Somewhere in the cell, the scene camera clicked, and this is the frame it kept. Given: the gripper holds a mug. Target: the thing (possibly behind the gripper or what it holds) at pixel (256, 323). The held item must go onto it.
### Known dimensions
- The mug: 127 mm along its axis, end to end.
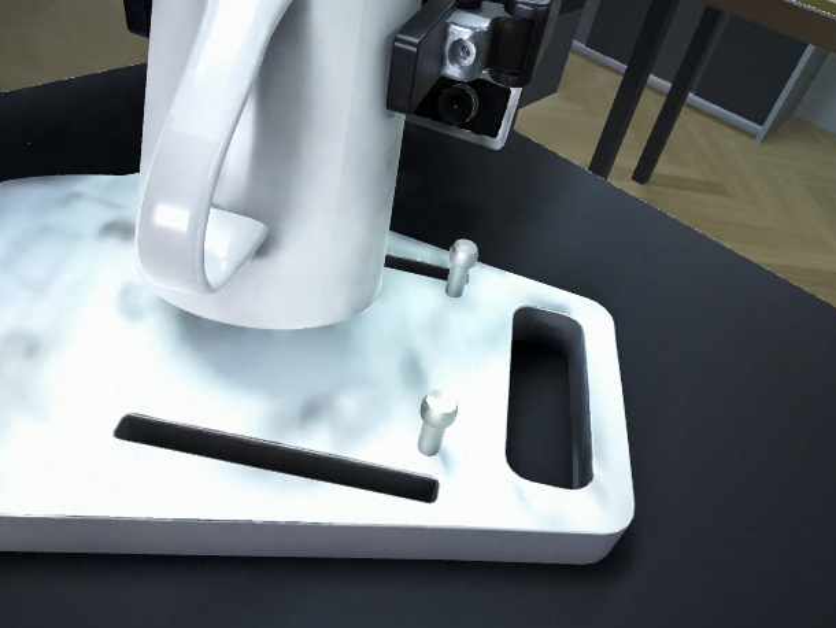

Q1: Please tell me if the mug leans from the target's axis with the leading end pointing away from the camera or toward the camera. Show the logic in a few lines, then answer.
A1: Leading end at [263, 266]
50 mm back along its center line: [279, 127]
If it were straight, that would be at [264, 138]
The difference has a component of 16.7 px away from the camera
At about 1.62 px/mm, that's 16.7 / 1.62 = 10.3 mm
Its rear end leans asin(10.3 / 50) = 12° that way, so its leading end points toward the camera
Answer: Toward
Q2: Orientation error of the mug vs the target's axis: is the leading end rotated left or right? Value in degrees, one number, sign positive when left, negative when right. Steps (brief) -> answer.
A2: Leading end at [263, 266]
50 mm back along its center line: [279, 127]
If it were straight, that would be at [264, 138]
The difference has a component of 15.0 px right
At about 3.33 px/mm, that's 15.0 / 3.33 = 4.5 mm
Its rear end leans asin(4.5 / 50) = 5° that way, so its leading end points left
Answer: 5
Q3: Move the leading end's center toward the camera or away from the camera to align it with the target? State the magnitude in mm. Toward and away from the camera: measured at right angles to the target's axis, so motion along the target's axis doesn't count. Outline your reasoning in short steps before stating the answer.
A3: Leading end at [263, 266], target at [256, 323]
Gap along the axis ≈ 20.5 mm
Pushed straight on, it lands at [263, 308]
Its miss has a component of 14.7 px away from the camera
Scale that way ≈ 1.86 px/mm
Offset = 14.7 / 1.86 = 7.9 mm
Answer: Toward, 7.9 mm
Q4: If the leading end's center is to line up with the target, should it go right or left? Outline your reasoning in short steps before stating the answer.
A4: Leading end at [263, 266], target at [256, 323]
Gap along the axis ≈ 20.5 mm
Pushed straight on, it lands at [263, 308]
Its miss has a component of 6.4 px right
Scale that way ≈ 2.79 px/mm
Offset = 6.4 / 2.79 = 2.3 mm
Answer: Left
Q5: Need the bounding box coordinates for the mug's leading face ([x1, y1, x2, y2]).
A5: [133, 215, 380, 331]
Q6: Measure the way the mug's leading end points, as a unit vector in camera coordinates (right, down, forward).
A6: [-0.23, 0.84, 0.50]
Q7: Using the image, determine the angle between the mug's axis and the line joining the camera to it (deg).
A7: 63°
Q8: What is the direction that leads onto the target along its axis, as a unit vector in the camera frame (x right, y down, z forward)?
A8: [-0.18, 0.71, 0.68]
